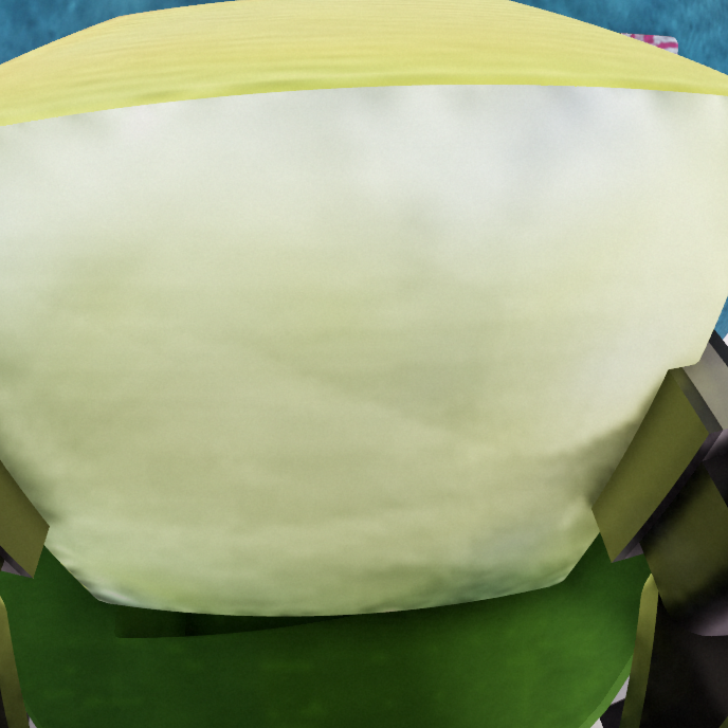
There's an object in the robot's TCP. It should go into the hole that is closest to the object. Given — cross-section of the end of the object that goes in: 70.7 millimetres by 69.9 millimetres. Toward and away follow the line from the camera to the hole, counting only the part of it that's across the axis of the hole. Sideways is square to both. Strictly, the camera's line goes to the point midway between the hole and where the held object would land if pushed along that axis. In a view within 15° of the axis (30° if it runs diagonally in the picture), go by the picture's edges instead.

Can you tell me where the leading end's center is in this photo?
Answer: (326, 436)
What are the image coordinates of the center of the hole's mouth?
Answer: (284, 463)
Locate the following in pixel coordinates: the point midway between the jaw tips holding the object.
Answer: (311, 298)
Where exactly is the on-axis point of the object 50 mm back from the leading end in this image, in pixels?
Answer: (306, 181)
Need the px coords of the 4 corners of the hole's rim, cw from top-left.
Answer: (150, 379), (411, 311), (510, 573), (114, 638)
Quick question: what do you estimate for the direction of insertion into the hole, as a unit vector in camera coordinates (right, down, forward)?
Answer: [0.25, 0.82, 0.51]
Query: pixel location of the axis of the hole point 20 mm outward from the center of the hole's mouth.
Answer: (251, 403)
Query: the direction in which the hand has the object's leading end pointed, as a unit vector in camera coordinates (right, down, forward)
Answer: [0.06, 0.86, 0.50]
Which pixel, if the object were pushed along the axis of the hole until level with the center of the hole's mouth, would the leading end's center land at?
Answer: (339, 467)
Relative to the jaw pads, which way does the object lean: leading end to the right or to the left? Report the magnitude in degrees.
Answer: right, 1.0 deg
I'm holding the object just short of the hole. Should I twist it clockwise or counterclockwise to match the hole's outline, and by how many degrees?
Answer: Counterclockwise, 5.1 degrees.
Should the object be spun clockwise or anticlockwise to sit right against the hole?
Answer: anticlockwise
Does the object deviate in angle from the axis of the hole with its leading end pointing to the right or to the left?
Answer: left
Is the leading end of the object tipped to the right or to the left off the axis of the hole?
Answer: left
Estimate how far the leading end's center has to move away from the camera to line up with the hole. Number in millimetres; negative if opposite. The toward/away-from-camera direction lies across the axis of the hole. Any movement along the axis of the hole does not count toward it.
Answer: 7
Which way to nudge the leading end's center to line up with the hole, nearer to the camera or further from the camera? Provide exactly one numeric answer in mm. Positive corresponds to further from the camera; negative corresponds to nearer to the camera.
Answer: 7
